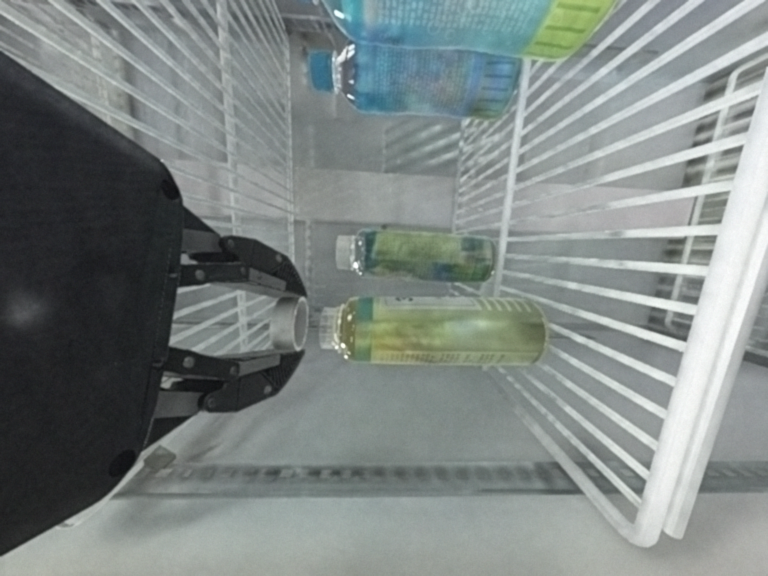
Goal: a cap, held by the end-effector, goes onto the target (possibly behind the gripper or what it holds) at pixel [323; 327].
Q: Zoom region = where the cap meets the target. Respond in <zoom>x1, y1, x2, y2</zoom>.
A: <zoom>250, 250, 360, 360</zoom>
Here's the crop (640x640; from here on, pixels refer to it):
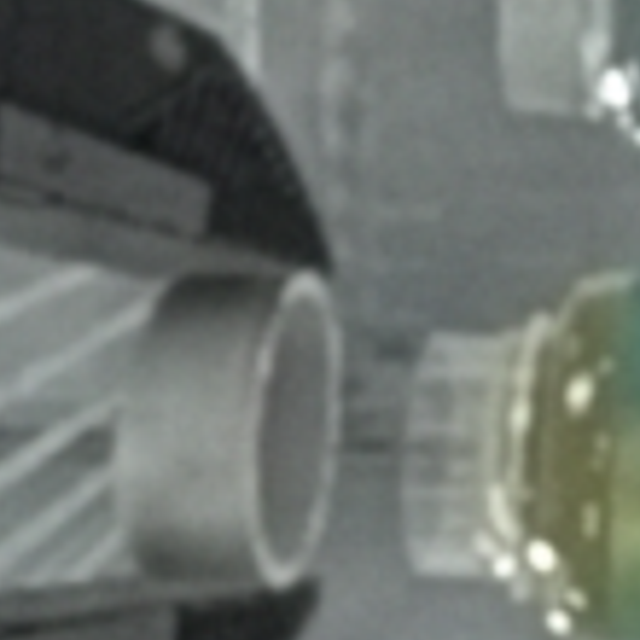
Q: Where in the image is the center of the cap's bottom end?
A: (299, 427)
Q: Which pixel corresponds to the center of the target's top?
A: (428, 450)
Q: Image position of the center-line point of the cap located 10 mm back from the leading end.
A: (219, 425)
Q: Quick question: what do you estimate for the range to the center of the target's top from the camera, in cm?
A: 20.4 cm
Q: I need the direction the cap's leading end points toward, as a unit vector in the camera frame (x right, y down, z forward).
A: [1.00, 0.04, 0.08]
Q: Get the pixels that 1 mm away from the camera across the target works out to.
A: 1.4
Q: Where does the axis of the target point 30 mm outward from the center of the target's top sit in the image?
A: (215, 444)
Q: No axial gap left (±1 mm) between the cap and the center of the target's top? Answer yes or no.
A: No
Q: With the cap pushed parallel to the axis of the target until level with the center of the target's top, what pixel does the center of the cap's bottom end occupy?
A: (399, 430)
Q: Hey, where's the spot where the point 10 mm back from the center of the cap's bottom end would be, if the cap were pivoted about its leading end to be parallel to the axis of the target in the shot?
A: (219, 425)
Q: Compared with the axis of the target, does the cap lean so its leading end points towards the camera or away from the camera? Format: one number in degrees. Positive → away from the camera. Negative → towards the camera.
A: 1
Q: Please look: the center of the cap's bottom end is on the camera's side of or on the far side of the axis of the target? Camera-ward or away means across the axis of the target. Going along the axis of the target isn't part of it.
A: Camera's side
